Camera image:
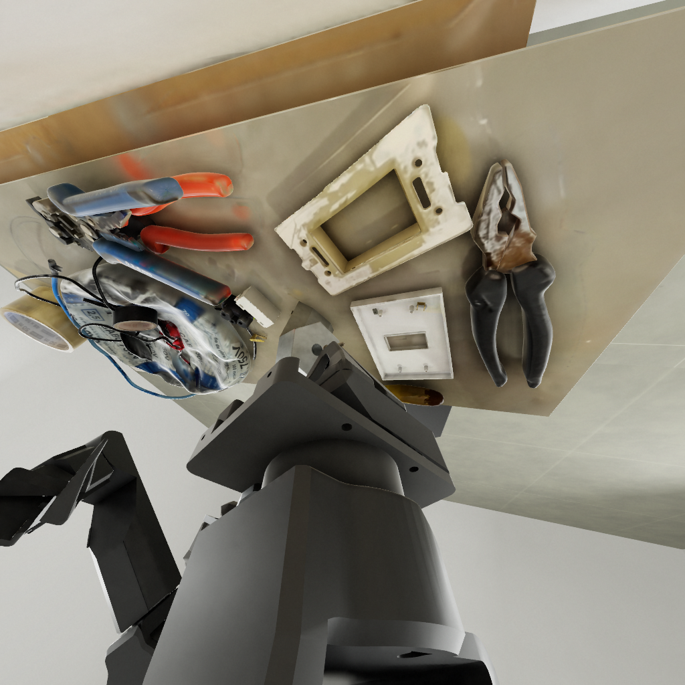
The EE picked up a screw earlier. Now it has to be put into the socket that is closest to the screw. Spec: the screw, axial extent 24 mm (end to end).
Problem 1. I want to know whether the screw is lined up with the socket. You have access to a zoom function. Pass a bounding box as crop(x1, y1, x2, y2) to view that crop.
crop(290, 310, 390, 410)
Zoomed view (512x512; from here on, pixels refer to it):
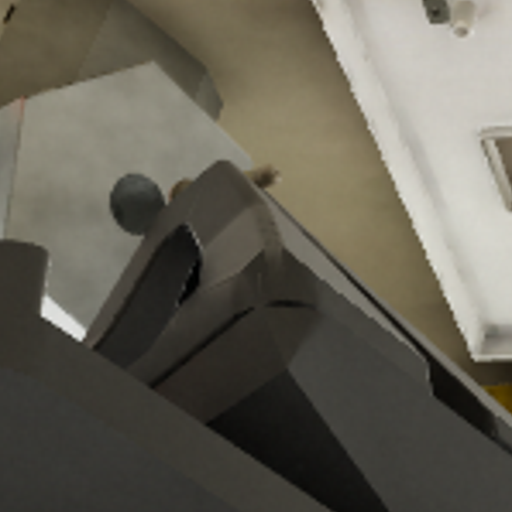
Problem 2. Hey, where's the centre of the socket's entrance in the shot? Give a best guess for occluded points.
(137, 204)
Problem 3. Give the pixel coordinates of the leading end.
(182, 200)
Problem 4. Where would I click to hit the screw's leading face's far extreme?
(198, 195)
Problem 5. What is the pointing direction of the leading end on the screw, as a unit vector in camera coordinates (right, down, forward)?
[-0.59, 0.18, 0.79]
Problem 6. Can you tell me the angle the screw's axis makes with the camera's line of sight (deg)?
34
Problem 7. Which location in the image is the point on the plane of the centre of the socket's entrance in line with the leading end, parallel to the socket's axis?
(127, 218)
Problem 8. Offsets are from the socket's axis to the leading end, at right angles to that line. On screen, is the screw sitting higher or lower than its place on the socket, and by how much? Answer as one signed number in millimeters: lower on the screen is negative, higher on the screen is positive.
-1.8 mm
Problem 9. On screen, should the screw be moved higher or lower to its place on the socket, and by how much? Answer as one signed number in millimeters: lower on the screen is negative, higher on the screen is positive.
+1.8 mm
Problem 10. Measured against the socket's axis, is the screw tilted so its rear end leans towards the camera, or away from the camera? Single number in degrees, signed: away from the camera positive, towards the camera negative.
0
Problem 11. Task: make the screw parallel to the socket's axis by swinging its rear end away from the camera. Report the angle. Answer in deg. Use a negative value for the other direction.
0
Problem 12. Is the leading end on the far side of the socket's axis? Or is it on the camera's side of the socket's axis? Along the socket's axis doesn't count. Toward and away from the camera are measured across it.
camera's side
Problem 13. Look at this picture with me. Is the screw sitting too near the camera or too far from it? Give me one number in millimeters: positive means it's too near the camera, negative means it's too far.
+2.8 mm
